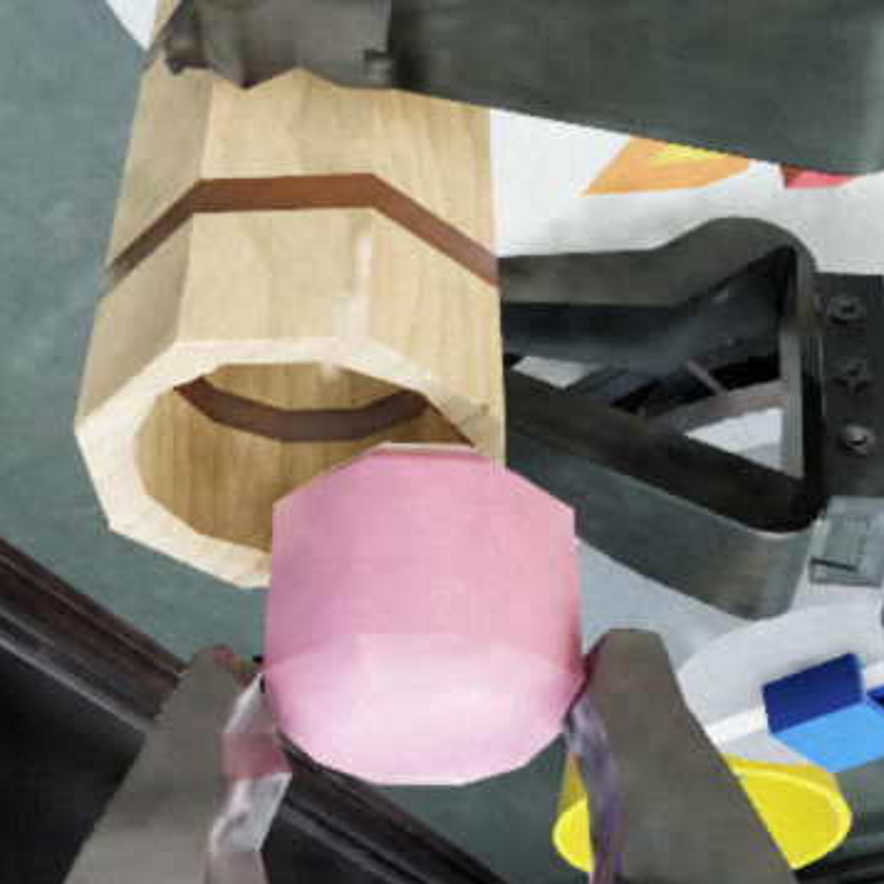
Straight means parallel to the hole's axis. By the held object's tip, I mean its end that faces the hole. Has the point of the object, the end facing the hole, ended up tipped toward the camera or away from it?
Toward the camera
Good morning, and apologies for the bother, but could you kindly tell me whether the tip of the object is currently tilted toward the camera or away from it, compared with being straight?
Toward
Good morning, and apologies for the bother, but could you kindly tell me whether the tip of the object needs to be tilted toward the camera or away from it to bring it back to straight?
Away
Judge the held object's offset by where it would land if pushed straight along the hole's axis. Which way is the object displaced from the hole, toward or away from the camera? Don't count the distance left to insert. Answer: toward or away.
toward
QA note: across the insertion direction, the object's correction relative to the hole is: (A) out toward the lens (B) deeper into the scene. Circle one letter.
B
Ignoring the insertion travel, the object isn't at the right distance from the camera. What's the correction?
Move it farther from the camera.
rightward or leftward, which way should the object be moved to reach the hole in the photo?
leftward
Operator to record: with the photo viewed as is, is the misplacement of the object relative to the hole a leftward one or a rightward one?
Rightward
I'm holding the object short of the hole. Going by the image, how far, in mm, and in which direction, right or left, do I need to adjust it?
12.4 mm, left
